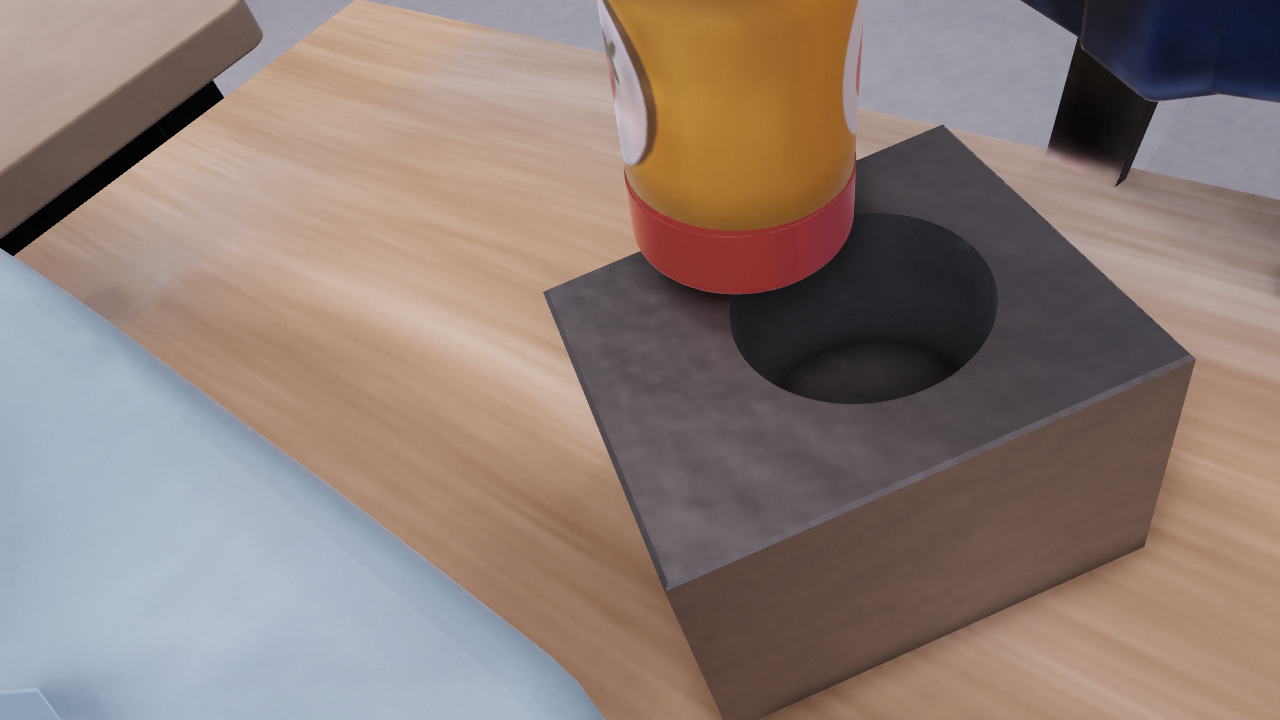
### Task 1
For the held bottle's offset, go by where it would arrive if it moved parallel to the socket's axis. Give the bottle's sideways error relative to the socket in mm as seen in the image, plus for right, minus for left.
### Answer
-14.7 mm

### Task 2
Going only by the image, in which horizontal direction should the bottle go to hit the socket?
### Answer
Rightward

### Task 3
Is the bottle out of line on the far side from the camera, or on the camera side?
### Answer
On the far side from the camera, 16.5 mm.

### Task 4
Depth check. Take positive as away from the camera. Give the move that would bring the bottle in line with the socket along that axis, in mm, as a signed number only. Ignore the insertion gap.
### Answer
-16.5

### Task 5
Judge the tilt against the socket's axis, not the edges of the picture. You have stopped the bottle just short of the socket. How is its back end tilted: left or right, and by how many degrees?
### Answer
Right, 7°
